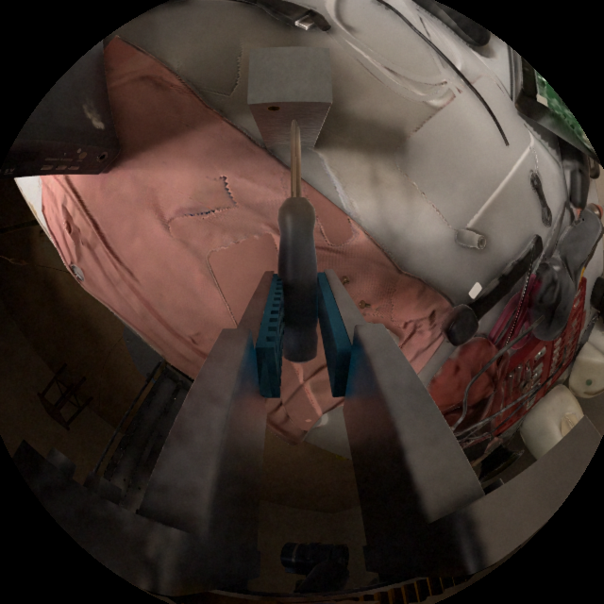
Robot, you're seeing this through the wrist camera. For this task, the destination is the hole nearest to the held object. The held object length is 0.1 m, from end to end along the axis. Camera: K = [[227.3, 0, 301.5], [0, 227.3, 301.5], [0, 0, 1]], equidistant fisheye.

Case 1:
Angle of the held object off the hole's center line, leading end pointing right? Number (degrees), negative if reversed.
0
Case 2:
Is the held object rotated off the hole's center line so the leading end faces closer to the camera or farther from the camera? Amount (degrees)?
Farther, 11°
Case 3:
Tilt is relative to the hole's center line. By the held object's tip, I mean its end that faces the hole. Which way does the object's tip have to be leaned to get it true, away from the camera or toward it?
Toward
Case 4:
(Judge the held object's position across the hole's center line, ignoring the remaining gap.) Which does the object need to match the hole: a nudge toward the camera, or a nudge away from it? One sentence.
It needs a nudge toward the camera.
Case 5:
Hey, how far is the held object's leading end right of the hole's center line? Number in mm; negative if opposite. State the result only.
8
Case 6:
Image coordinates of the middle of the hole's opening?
(273, 108)
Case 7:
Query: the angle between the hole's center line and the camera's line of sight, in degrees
65°
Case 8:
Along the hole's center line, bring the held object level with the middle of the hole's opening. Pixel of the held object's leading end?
(294, 115)
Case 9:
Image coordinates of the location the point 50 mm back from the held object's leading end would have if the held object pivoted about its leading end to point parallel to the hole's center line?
(296, 234)
